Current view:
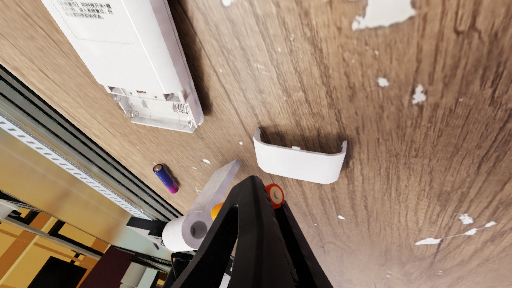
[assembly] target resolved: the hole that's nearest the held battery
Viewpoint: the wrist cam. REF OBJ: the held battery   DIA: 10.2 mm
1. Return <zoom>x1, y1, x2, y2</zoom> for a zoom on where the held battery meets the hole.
<zoom>150, 170, 250, 270</zoom>
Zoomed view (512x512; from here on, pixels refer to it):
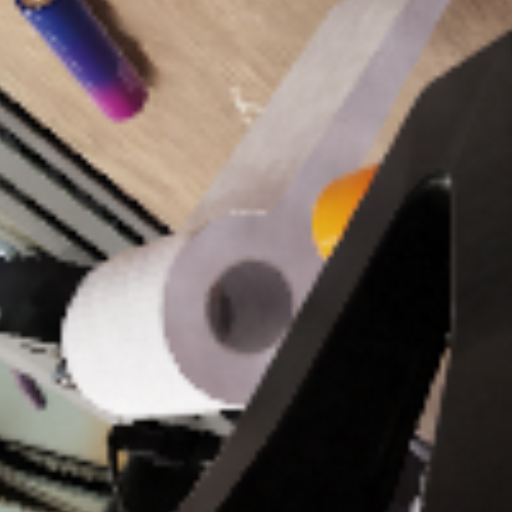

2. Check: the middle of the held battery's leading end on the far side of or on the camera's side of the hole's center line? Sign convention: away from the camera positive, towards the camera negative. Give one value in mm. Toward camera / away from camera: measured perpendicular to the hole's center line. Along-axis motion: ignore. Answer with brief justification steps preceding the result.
Leading end at (351, 226), hole at (251, 306)
Gap along the axis ≈ 32.4 mm
Pushed straight in, it lands at (228, 262)
Its miss has a component of 15.1 px towards the camera
Scale that way ≈ 7.84 px/mm
Offset = 15.1 / 7.84 = 1.9 mm
So: -1.9
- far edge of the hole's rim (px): (291, 295)
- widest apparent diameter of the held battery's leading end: 101 px
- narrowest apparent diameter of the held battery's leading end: 82 px
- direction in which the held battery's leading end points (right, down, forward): [-0.65, 0.37, 0.66]
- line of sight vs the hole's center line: 24°
